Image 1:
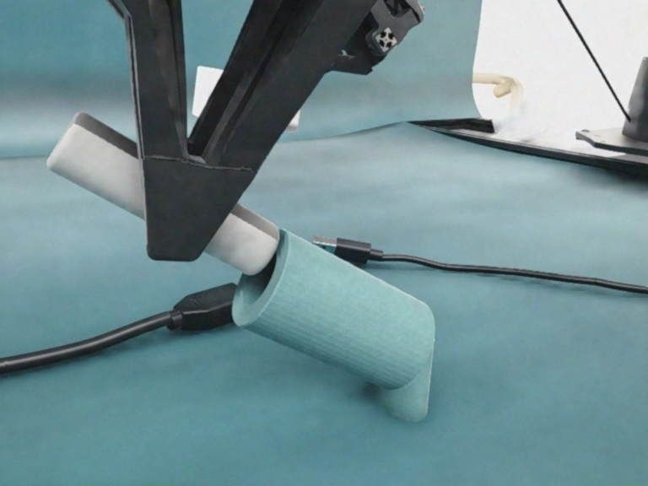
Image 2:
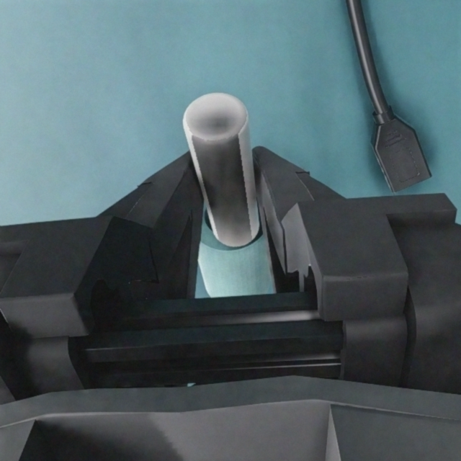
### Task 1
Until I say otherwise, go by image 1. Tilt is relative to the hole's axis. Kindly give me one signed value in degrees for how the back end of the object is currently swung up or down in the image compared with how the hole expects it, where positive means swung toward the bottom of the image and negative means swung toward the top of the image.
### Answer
-2.6°
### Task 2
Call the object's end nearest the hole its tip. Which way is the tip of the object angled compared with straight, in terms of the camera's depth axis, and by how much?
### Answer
Away from the camera, 1.9°
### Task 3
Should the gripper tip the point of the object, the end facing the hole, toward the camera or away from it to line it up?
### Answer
Toward the camera
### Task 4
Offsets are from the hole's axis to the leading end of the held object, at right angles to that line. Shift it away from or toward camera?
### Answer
Toward
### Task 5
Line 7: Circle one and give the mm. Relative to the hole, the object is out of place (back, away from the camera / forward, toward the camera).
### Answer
Back, away from the camera, 1.1 mm
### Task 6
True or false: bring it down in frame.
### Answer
True
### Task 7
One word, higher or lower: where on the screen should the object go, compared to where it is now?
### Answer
lower
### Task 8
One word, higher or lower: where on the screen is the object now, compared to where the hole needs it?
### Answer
higher
